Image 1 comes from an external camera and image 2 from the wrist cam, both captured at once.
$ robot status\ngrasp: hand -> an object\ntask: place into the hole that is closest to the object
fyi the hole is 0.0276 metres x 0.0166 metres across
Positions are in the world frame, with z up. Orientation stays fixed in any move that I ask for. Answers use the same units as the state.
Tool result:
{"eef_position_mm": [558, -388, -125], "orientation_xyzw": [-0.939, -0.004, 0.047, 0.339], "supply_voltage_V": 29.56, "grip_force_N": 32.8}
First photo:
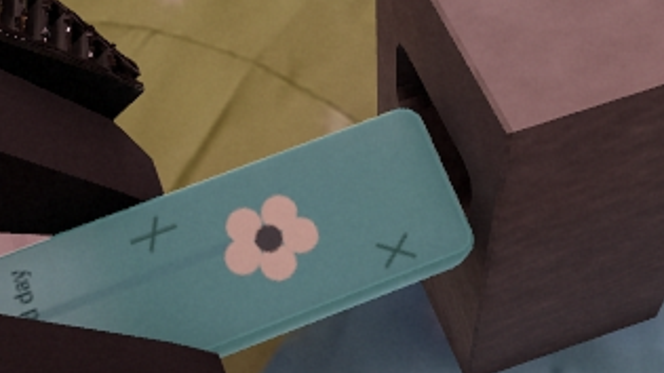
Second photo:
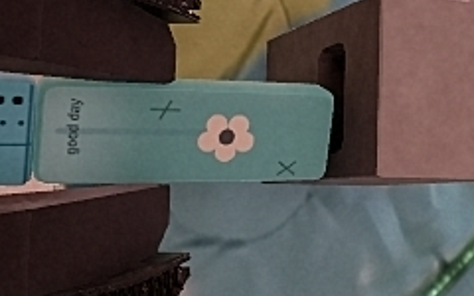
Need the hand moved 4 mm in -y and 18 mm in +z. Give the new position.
[558, -392, -107]
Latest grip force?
32.8 N
